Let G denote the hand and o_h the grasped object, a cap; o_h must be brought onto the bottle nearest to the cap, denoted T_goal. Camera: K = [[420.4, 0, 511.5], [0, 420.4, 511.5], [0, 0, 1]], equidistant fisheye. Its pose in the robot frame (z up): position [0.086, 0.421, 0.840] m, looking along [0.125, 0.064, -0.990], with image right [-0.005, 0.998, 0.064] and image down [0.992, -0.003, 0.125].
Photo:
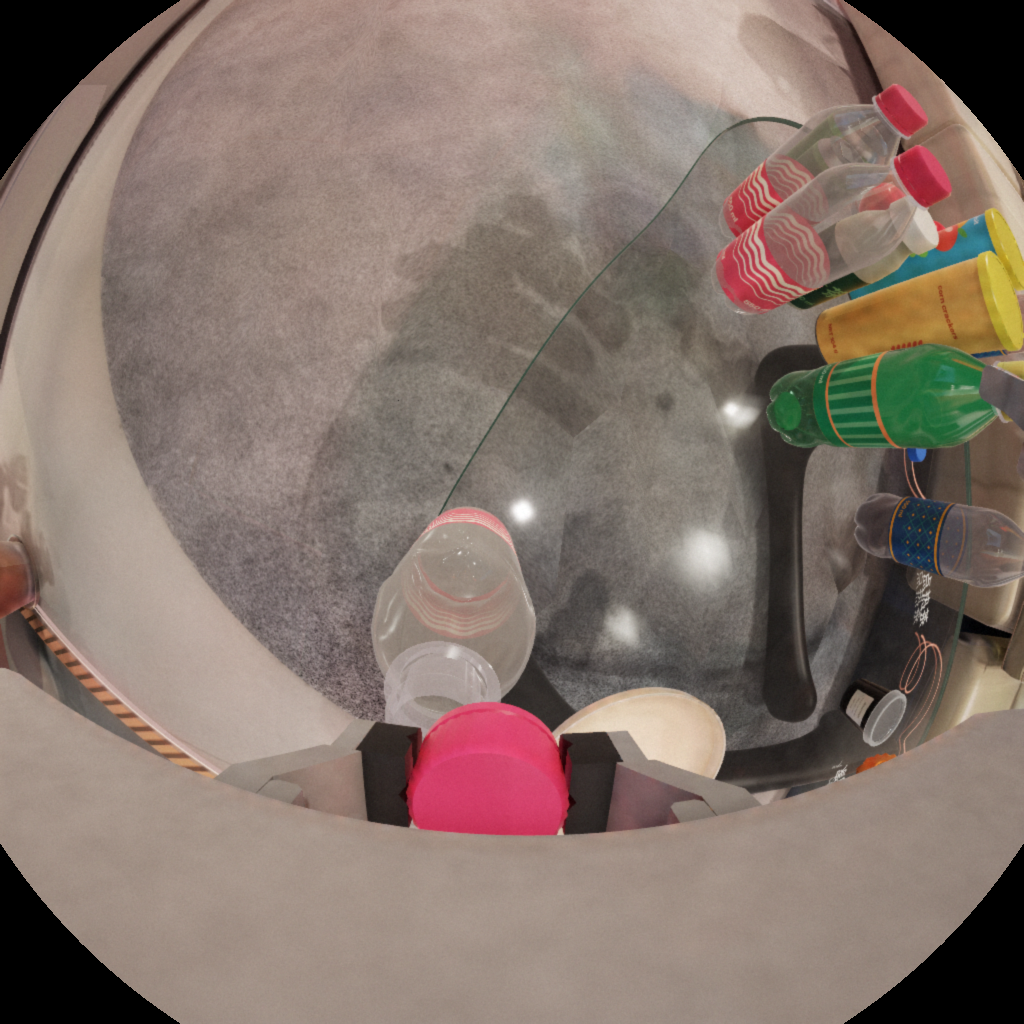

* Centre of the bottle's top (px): (436, 731)
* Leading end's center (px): (489, 763)
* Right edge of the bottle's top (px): (488, 735)
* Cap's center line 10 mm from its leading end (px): (488, 787)
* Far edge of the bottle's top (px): (435, 768)
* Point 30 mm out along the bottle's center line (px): (422, 821)
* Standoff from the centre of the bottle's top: 11 mm
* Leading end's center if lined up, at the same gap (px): (431, 759)

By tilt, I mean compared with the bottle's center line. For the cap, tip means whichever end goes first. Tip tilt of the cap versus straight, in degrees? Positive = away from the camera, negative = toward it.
+11°

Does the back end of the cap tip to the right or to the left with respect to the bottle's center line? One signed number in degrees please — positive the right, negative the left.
-4

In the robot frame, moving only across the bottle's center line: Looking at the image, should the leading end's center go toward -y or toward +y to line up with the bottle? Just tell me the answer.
-y

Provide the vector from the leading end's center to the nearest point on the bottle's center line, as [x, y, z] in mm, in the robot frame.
[-1.0, -12.9, 0.0]

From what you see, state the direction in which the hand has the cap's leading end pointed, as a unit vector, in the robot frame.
[0.19, 0.05, -0.98]

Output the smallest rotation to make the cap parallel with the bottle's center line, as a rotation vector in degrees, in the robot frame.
[-3, 11, 0]
